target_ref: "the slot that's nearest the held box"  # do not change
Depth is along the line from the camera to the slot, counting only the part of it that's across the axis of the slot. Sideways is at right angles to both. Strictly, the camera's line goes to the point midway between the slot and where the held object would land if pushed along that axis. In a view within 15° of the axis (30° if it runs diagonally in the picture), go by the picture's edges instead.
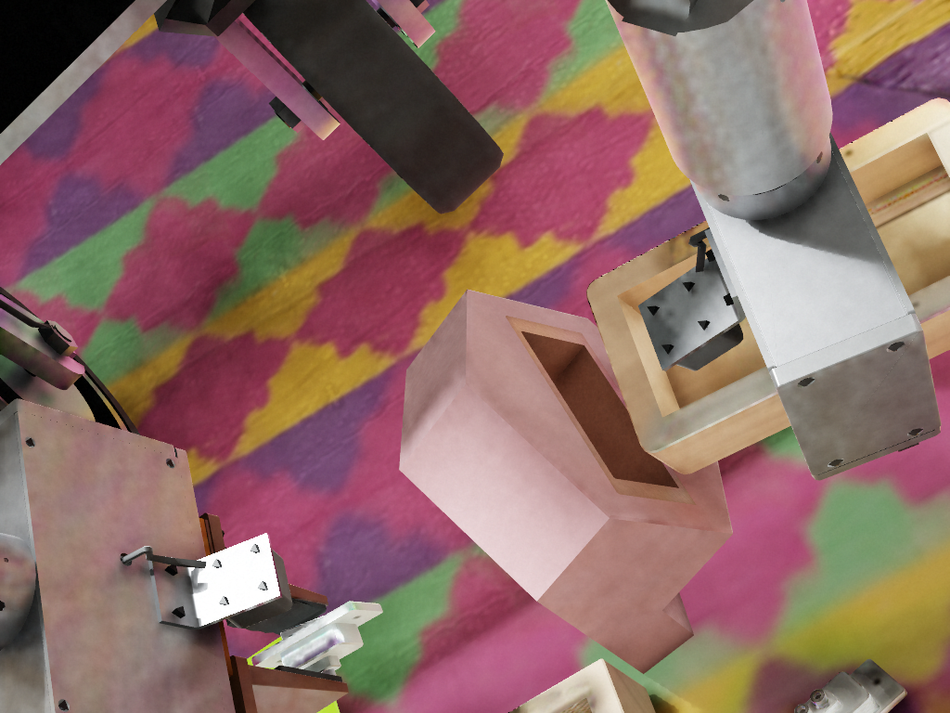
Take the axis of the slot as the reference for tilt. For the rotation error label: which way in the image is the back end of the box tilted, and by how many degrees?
Right, 22°
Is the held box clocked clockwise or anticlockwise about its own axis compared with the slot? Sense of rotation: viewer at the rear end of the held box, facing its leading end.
Anticlockwise
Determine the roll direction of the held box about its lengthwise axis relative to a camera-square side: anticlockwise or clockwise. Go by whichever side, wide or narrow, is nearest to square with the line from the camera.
Clockwise
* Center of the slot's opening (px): (598, 408)
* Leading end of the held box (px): (630, 381)
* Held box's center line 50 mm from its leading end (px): (737, 327)
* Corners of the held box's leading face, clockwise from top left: (583, 290), (618, 317), (677, 474), (642, 452)
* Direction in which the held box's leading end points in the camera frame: [-0.84, 0.44, 0.32]
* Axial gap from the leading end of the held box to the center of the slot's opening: 18.3 mm
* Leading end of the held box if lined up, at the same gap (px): (624, 377)
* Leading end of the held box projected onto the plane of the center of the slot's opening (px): (604, 412)
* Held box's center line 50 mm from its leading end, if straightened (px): (703, 293)
